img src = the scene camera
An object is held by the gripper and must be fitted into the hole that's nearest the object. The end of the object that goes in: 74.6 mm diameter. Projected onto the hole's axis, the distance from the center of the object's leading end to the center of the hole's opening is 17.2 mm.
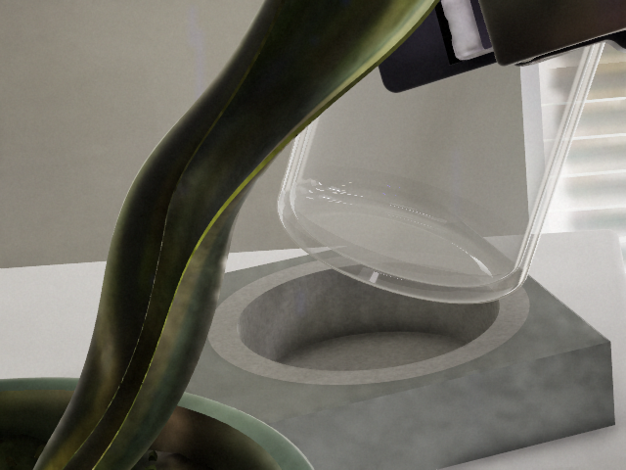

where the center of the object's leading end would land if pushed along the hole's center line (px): (401, 309)
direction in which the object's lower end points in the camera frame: [-0.27, 0.91, 0.33]
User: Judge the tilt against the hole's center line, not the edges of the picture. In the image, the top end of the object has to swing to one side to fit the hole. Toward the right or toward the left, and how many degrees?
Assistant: Toward the left, 21°
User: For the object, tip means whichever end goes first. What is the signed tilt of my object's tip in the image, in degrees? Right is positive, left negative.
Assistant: -21°
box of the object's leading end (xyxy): [281, 205, 512, 308]
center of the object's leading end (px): (396, 254)
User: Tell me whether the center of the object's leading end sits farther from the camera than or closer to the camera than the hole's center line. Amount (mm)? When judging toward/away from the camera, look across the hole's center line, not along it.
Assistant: 0.7 mm farther
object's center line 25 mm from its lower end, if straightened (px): (389, 172)
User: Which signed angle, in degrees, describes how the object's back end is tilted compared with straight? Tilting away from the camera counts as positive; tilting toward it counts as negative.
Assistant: +2°
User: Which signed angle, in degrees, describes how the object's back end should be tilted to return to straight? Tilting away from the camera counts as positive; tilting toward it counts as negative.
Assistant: -2°
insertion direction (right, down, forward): [0.10, 0.93, 0.36]
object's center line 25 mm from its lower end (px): (421, 174)
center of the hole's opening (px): (367, 313)
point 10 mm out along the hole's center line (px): (364, 282)
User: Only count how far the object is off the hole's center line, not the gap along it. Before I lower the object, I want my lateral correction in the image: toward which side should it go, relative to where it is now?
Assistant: The left.
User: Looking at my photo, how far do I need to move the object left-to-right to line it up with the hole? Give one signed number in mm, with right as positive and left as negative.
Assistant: -9.8 mm
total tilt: 21 deg
